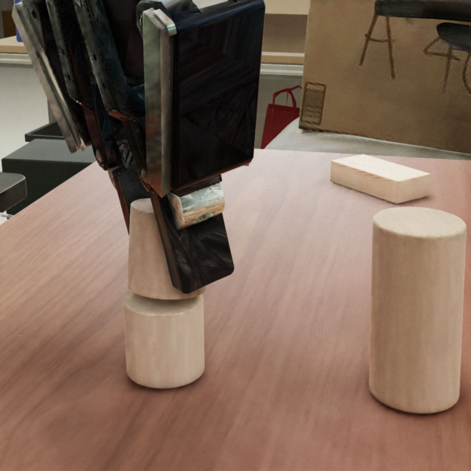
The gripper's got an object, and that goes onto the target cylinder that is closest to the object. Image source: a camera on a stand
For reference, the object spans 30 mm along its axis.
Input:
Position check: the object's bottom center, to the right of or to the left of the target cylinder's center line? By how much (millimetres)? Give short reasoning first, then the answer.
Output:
Bottom at (166, 286), target cylinder at (163, 297)
Gap along the axis ≈ 3.8 mm
Pushed straight on, it lands at (167, 296)
Its miss has a component of 3.9 px to the right
Scale that way ≈ 2.79 px/mm
Offset = 3.9 / 2.79 = 1.4 mm
Answer: Right, 1.4 mm

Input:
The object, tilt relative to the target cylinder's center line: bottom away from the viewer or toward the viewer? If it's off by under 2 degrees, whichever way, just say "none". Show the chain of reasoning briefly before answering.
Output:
If it were straight, the object would be seen about 66° from end-on
It's seen about 72° from end-on
Its upper end leans 72 - 66 = 6° away from the viewer, so its bottom points toward the viewer
Answer: Toward

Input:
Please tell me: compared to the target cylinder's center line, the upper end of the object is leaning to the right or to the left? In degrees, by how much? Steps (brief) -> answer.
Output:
Bottom at (166, 286)
10 mm back along its center line: (167, 260)
If it were straight, that would be at (165, 260)
The difference has a component of 2.0 px to the right
At about 2.82 px/mm, that's 2.0 / 2.82 = 0.7 mm
Its upper end leans asin(0.7 / 10) = 4° that way, so its bottom points to the left
Answer: Right, 4 degrees

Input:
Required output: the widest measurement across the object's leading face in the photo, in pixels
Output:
79 px

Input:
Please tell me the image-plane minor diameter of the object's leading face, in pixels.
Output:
25 px

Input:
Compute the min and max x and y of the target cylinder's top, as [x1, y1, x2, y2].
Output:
[123, 281, 203, 314]

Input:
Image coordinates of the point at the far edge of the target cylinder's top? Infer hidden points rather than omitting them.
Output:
(162, 281)

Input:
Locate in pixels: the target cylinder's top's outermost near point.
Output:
(163, 314)

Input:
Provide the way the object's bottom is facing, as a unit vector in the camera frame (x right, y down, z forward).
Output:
[-0.06, 0.97, 0.25]

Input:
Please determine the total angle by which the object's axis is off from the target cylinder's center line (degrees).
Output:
7 degrees
